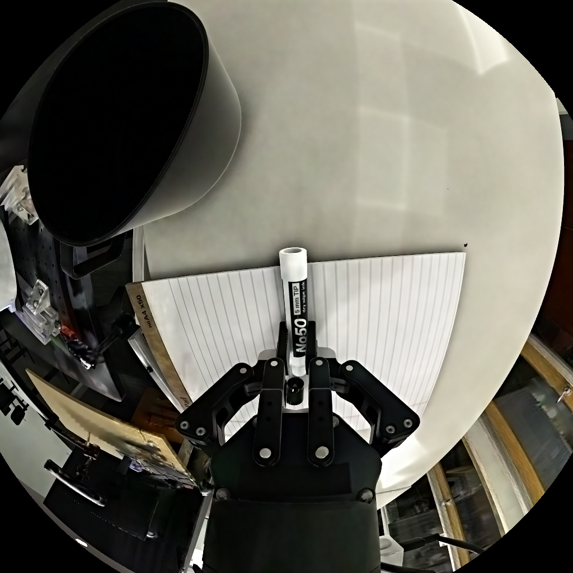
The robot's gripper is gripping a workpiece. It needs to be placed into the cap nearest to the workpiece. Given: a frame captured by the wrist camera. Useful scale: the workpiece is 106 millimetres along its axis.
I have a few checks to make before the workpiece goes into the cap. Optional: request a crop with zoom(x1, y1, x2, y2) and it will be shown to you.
zoom(250, 330, 350, 430)
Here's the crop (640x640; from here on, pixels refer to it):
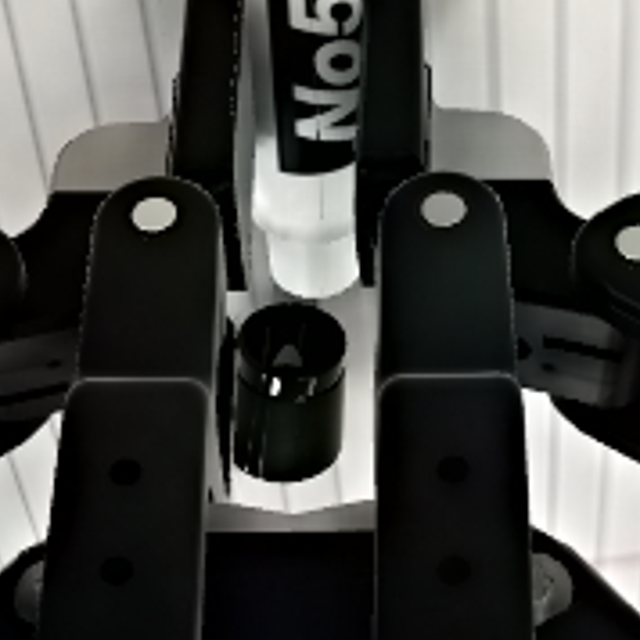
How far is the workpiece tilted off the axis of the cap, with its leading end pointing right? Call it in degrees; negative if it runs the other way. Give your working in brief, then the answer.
Leading end at (315, 266)
30 mm back along its center line: (307, 96)
If it were straight, that would be at (332, 91)
The difference has a component of 24.1 px left
At about 8.13 px/mm, that's 24.1 / 8.13 = 3.0 mm
Its tail end leans asin(3.0 / 30) = 6° that way, so its leading end points right
Final answer: +6
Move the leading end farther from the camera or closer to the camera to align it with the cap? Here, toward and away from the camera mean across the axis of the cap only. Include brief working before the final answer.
Leading end at (315, 266), cap at (292, 338)
Gap along the axis ≈ 12.9 mm
Pushed straight in, it lands at (309, 330)
Its miss has a component of 9.6 px farther from the camera
Scale that way ≈ 5.05 px/mm
Offset = 9.6 / 5.05 = 1.9 mm
Final answer: closer
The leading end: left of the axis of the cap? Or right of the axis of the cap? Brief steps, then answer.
Leading end at (315, 266), cap at (292, 338)
Gap along the axis ≈ 12.9 mm
Pushed straight in, it lands at (309, 330)
Its miss has a component of 16.5 px right
Scale that way ≈ 7.17 px/mm
Offset = 16.5 / 7.17 = 2.3 mm
Final answer: right
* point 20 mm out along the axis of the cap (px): (301, 236)
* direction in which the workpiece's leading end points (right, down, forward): [0.07, 0.91, 0.41]
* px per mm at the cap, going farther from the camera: 5.1
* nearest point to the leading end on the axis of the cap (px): (297, 274)
